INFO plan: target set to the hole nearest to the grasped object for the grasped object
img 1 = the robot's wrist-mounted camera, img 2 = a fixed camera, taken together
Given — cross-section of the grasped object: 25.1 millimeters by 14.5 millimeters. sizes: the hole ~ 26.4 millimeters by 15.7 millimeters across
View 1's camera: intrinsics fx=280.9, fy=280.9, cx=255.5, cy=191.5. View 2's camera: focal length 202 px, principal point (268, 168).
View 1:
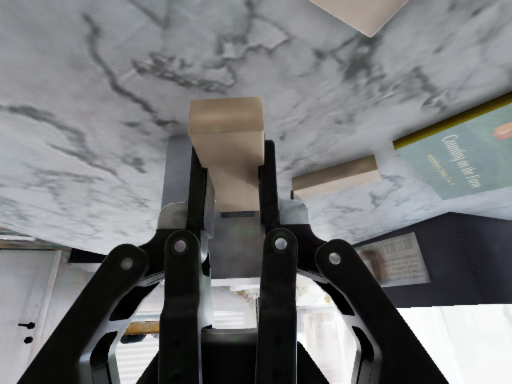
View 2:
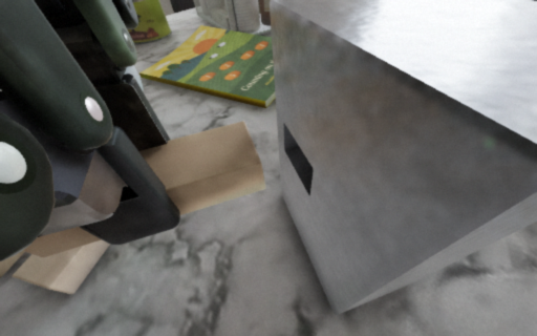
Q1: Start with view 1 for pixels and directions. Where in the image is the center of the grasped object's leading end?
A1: (241, 199)

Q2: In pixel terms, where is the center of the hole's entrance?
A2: (233, 205)

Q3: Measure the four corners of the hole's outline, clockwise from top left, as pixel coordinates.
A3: (213, 195), (254, 193), (254, 216), (212, 218)

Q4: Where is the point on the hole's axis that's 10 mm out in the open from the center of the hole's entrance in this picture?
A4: (231, 199)

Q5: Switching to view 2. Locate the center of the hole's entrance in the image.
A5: (296, 157)

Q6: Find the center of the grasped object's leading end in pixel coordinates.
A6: (255, 153)

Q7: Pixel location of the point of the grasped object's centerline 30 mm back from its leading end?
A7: (175, 176)

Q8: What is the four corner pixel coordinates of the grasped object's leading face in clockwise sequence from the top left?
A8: (244, 119), (262, 163), (266, 189), (250, 146)

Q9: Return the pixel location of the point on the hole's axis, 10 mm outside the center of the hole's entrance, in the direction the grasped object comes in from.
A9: (271, 165)

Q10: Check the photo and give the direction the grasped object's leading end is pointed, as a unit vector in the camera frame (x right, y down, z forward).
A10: [0.95, -0.28, 0.13]

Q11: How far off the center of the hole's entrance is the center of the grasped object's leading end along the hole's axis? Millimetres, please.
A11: 14 mm

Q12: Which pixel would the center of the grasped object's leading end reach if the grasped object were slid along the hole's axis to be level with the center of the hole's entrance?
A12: (290, 143)

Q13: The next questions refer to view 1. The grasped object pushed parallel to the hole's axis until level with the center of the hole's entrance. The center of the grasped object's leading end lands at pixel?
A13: (243, 208)

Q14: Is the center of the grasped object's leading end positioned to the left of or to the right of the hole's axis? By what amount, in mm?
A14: Right, 6 mm

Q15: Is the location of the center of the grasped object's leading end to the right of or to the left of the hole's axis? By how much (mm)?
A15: Right, 6 mm

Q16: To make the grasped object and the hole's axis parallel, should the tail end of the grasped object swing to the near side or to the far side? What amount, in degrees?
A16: 0°

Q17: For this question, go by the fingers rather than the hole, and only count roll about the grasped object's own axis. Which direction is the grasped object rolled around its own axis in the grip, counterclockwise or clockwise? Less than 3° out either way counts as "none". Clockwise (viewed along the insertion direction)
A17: none

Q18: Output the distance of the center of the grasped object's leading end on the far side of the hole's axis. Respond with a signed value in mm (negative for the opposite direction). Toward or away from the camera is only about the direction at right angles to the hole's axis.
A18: -3
